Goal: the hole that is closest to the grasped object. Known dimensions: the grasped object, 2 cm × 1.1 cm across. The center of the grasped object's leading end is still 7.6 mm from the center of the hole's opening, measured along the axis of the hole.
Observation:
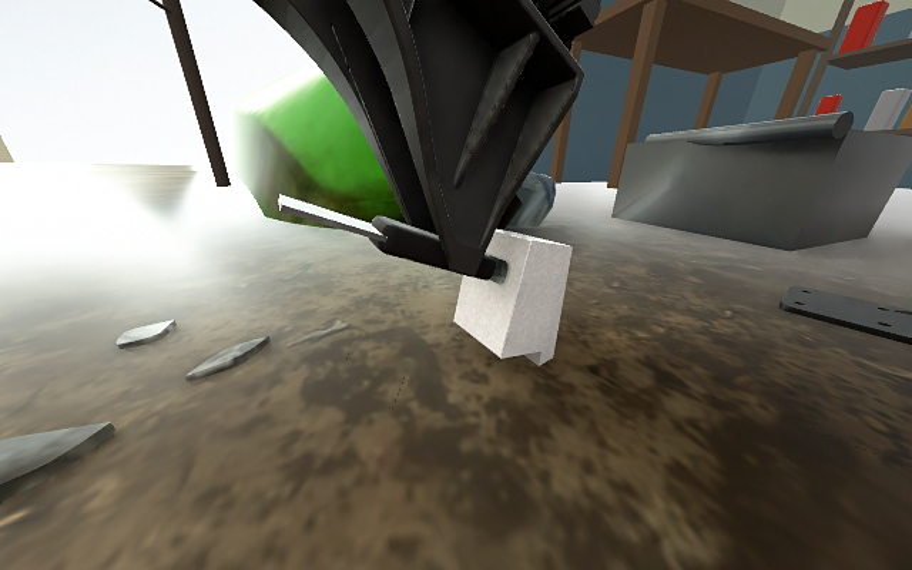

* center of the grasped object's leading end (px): (485, 265)
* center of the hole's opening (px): (492, 268)
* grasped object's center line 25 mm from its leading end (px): (443, 252)
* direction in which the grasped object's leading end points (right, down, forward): [0.78, 0.18, 0.60]
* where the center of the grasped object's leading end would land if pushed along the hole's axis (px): (496, 266)
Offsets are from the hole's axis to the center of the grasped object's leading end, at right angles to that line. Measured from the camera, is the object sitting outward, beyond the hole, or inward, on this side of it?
Inward
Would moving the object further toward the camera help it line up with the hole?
No
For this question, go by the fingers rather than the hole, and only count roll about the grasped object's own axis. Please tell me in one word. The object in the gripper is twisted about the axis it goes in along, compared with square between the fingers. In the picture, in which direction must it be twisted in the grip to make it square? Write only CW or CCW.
CCW
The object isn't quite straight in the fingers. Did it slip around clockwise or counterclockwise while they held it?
It slipped around clockwise, 10 degrees.
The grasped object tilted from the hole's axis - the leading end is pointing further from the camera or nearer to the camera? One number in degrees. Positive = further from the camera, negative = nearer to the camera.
2
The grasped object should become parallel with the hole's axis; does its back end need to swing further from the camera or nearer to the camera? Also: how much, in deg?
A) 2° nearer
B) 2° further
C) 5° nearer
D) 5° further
B
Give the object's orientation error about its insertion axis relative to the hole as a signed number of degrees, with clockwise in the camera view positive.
5°
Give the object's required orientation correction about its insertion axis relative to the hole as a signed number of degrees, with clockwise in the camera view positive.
-5°
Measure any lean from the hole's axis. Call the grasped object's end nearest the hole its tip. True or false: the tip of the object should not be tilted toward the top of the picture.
False
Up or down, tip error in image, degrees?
Down 10°
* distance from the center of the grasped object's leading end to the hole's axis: 3 mm
